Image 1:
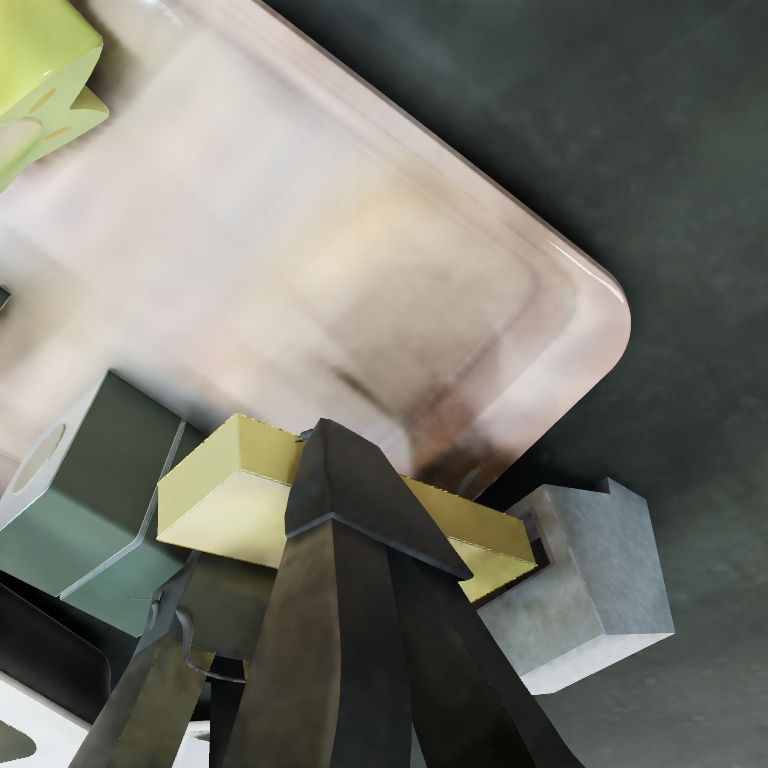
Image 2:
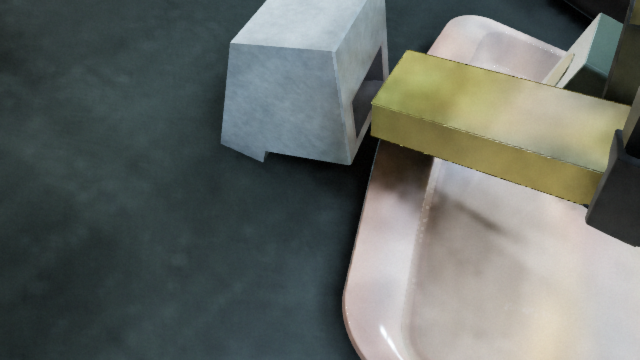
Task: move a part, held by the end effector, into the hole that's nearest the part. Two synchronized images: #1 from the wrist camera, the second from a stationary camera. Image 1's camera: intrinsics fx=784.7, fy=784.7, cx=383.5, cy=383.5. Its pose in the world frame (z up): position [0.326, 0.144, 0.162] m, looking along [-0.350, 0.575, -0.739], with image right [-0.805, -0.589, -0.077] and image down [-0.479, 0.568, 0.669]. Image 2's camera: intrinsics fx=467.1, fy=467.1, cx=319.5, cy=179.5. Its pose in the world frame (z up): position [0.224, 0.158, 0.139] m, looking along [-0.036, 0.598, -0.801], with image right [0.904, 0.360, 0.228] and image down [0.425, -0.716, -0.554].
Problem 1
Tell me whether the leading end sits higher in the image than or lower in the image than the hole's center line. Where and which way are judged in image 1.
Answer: lower
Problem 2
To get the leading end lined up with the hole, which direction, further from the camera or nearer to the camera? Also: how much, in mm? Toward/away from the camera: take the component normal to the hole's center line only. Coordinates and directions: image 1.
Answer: further, 2 mm
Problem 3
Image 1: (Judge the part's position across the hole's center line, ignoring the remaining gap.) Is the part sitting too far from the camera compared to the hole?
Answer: No
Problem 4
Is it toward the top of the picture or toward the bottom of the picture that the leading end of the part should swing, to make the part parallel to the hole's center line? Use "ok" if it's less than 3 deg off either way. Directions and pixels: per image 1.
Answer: up
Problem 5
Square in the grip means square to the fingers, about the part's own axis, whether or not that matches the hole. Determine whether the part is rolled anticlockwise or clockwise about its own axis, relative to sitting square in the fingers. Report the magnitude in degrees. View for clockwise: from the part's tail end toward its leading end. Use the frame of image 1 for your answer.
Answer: anticlockwise, 1 deg
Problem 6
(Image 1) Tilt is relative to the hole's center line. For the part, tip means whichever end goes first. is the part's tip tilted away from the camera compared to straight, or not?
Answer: yes
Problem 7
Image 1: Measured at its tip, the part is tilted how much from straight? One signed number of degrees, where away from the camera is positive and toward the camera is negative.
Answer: +3°
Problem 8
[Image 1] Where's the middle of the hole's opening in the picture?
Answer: [500, 563]
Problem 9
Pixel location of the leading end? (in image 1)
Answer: [489, 566]
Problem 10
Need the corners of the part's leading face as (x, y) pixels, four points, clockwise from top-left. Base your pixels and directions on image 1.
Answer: [445, 567], [524, 519], [539, 566], [456, 612]
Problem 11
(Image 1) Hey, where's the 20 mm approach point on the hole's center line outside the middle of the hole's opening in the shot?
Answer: [437, 559]
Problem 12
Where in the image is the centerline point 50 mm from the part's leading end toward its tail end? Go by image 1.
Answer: [318, 514]
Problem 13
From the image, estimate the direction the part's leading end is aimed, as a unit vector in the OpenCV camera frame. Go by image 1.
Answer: [0.72, 0.33, 0.61]
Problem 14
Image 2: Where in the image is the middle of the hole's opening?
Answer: [369, 91]
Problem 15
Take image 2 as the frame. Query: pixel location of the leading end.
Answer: [388, 91]
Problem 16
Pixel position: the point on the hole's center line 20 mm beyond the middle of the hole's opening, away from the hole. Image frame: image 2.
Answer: [443, 99]
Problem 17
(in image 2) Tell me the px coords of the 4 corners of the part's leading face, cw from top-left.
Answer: [407, 48], [403, 81], [368, 135], [370, 102]
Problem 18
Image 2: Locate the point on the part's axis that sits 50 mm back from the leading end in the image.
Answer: [591, 150]
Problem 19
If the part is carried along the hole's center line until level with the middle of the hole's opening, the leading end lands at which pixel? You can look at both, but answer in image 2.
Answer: [367, 89]
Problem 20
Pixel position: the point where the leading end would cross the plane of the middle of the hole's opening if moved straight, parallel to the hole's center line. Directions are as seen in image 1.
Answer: [507, 567]
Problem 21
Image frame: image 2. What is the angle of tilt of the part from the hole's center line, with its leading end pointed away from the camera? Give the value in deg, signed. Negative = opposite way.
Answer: 1
